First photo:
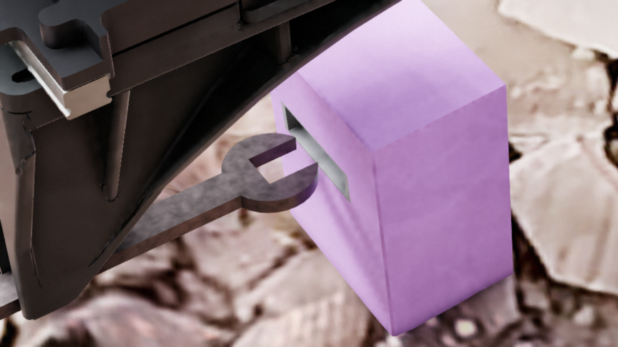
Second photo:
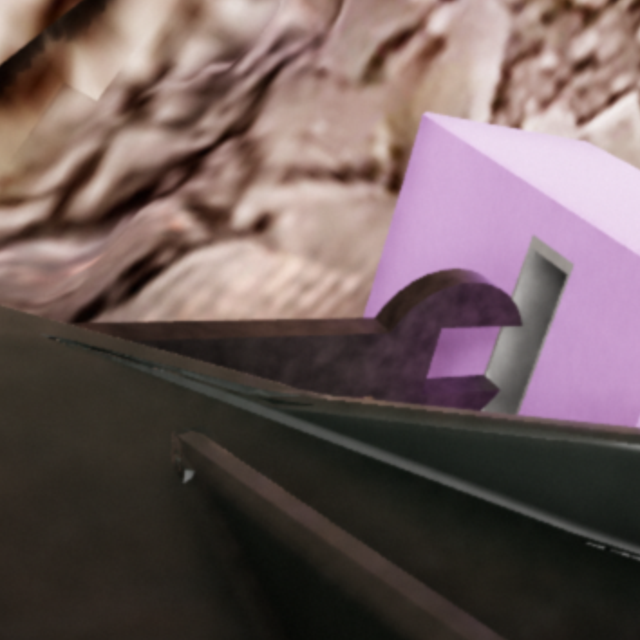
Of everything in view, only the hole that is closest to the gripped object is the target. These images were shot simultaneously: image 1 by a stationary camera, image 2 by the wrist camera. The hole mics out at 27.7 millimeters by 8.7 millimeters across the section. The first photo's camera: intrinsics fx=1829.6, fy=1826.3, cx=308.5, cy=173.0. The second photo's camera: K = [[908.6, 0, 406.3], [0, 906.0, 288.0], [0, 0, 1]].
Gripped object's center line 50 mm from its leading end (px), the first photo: (122, 240)

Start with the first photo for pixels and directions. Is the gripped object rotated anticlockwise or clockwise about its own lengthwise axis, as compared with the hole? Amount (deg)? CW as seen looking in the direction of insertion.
0°
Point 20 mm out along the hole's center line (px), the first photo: (243, 187)
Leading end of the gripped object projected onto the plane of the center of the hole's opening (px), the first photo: (315, 151)
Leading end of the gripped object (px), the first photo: (307, 155)

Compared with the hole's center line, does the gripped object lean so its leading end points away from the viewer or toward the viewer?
Away

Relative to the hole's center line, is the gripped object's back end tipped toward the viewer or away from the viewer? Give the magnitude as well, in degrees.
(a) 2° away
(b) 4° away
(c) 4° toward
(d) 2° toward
c
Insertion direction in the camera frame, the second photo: [0.86, 0.06, 0.51]
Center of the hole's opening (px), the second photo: (516, 350)
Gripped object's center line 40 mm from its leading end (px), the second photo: (229, 363)
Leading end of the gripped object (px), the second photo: (502, 351)
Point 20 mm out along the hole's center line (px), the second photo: (391, 347)

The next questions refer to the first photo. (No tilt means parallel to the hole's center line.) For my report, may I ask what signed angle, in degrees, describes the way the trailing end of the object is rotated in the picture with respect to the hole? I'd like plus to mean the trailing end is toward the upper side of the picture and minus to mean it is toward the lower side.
+2°

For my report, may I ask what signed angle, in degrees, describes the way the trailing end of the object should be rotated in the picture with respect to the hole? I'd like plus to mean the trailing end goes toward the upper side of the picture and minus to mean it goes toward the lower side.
-2°
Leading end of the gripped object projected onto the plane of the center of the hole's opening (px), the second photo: (516, 351)
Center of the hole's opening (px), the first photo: (315, 151)
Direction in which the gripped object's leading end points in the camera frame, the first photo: [0.85, -0.40, 0.35]
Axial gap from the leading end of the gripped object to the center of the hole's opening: 2 mm
